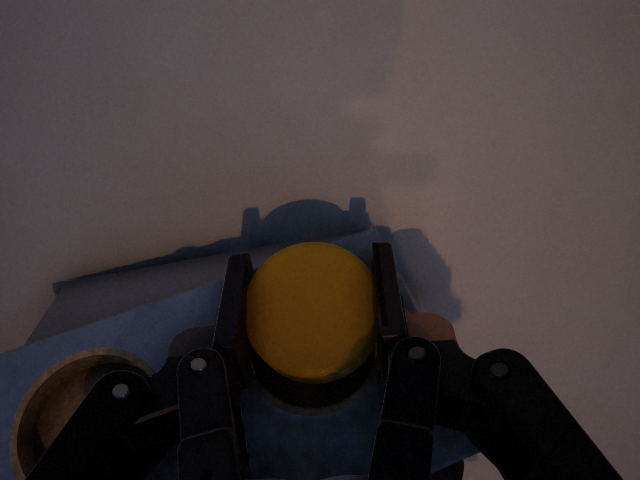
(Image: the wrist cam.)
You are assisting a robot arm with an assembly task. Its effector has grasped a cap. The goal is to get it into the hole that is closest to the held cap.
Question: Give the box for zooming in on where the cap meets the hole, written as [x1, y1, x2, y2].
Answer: [210, 200, 460, 450]
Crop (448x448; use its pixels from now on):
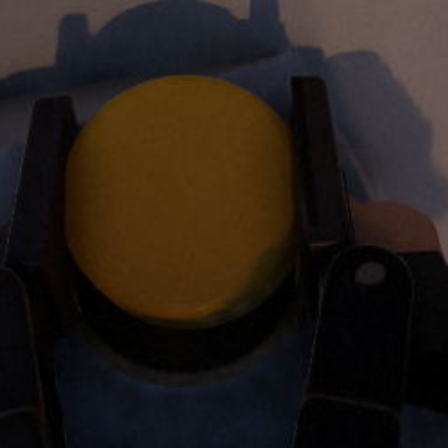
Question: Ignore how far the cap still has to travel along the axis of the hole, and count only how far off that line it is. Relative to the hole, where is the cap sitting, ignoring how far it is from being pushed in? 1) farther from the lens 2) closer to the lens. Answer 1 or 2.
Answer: 1
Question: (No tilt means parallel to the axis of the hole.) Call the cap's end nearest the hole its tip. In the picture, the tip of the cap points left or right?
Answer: right
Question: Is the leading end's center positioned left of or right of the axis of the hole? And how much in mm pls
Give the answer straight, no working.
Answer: 2 mm right
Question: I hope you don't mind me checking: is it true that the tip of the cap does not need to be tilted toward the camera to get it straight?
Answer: No
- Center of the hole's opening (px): (183, 252)
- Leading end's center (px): (189, 212)
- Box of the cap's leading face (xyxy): [76, 105, 304, 330]
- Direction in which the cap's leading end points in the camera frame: [0.08, 0.39, 0.92]
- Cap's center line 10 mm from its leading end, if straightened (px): (189, 192)
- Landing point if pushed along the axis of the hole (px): (190, 221)
